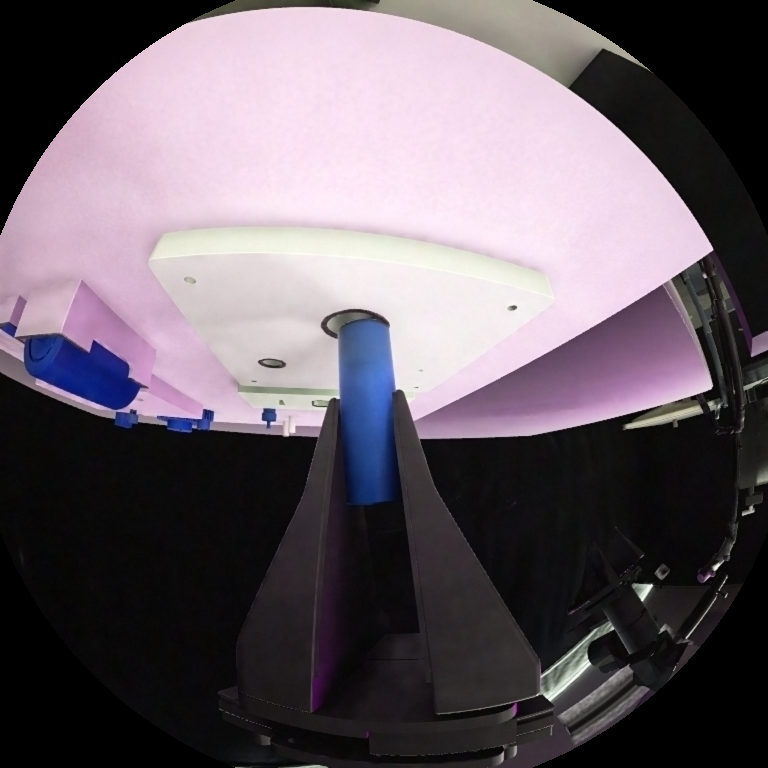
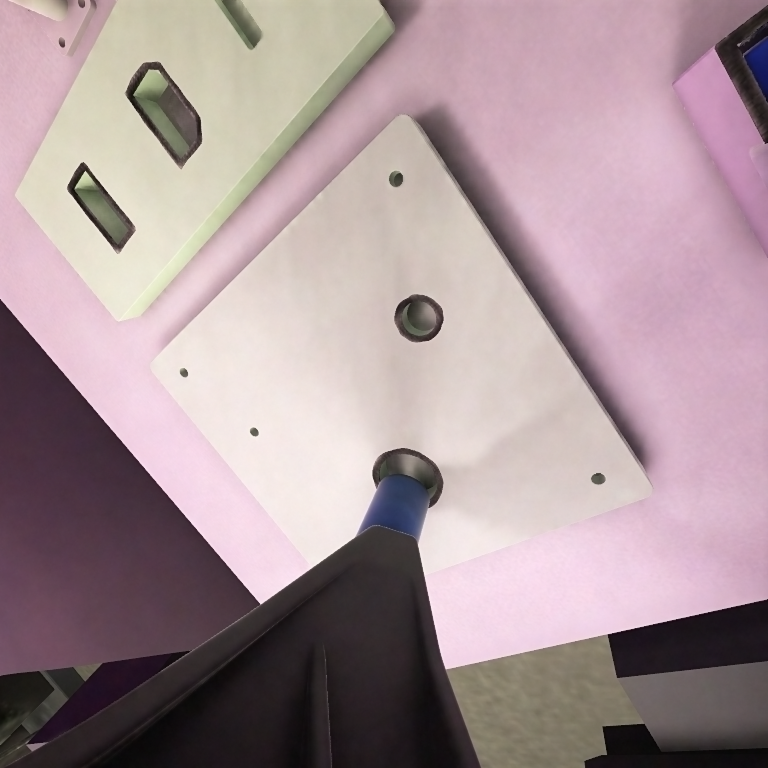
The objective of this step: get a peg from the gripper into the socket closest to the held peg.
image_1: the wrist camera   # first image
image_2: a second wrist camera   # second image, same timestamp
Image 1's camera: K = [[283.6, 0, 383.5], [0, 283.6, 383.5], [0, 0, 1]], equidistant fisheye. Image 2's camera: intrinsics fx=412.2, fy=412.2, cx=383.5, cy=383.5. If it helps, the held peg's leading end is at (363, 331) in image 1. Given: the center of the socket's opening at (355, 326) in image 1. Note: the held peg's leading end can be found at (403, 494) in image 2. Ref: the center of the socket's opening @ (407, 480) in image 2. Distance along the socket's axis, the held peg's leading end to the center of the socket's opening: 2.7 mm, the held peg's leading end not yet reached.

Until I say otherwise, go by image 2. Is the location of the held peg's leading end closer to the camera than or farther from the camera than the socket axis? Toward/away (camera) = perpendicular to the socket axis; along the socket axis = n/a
farther
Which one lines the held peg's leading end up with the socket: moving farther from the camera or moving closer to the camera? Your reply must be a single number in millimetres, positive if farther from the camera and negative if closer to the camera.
-3.2
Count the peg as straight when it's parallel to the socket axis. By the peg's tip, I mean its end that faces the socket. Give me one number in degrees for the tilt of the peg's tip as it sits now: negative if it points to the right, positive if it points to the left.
+2°
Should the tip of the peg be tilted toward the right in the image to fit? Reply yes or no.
yes
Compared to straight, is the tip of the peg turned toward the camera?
Yes
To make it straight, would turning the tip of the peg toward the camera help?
No
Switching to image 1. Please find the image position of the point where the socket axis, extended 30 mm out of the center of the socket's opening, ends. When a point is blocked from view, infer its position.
(354, 421)
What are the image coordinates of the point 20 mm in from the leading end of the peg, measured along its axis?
(367, 393)
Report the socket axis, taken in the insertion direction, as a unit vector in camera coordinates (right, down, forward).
[-0.03, -0.96, 0.28]
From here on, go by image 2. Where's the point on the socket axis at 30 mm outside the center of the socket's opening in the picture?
(377, 551)
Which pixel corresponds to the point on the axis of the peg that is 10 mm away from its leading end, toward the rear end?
(395, 518)
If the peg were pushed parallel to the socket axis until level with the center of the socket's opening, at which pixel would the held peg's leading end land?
(405, 489)
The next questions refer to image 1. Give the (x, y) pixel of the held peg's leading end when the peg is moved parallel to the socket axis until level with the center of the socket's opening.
(363, 324)
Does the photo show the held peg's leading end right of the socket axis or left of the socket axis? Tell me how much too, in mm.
2.6 mm right
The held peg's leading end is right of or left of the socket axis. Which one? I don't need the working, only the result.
right
